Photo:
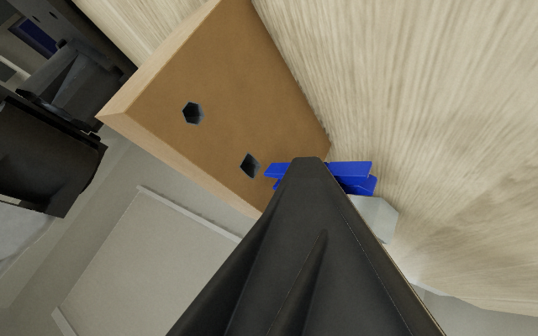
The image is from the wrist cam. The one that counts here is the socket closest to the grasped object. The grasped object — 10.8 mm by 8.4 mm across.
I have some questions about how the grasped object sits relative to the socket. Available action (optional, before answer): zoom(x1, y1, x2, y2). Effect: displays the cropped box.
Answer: zoom(180, 110, 360, 290)
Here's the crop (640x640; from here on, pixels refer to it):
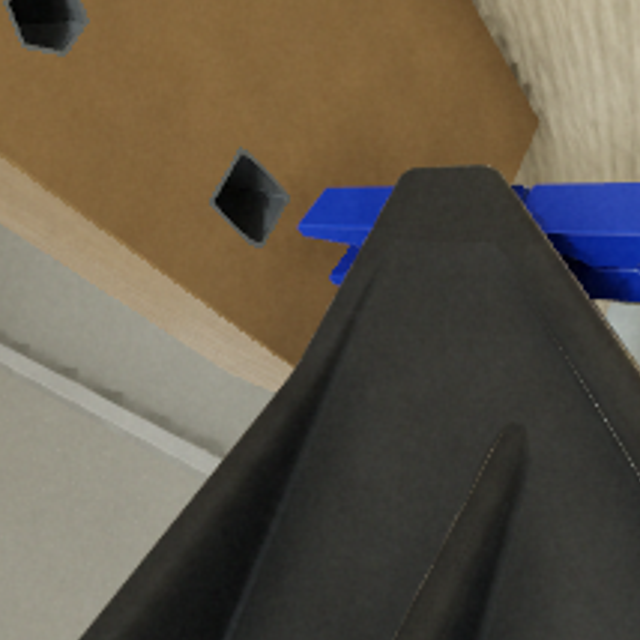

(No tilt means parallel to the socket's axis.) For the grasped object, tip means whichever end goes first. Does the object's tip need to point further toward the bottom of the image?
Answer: No

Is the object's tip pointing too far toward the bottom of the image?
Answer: Yes

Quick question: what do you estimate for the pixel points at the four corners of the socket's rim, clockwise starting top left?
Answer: (242, 151), (287, 195), (259, 246), (211, 205)

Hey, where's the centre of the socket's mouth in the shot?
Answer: (251, 200)

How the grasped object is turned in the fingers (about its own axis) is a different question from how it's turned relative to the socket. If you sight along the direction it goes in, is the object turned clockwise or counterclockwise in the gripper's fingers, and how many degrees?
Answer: Clockwise, 17 degrees

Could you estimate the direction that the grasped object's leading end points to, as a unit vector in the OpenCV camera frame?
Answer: [-0.75, 0.01, 0.67]

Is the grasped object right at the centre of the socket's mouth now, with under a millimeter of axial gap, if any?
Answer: No

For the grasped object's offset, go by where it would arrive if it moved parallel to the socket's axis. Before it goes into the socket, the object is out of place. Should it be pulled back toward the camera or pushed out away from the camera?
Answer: Pushed out

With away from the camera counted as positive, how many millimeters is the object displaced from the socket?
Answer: -1.5 mm

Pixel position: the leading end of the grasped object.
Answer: (328, 236)

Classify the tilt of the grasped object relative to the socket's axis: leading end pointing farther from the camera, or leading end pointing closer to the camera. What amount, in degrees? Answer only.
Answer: 0°

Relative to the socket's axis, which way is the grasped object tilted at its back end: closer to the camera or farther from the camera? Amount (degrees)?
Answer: 0°

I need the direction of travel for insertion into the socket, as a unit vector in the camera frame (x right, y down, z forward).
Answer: [-0.72, -0.13, 0.68]

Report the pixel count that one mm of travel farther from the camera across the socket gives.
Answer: 5.0

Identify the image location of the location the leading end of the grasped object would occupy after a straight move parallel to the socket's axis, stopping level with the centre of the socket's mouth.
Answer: (240, 218)

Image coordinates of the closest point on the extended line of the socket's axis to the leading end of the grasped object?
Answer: (339, 216)

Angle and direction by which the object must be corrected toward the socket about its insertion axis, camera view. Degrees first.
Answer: 17° counterclockwise
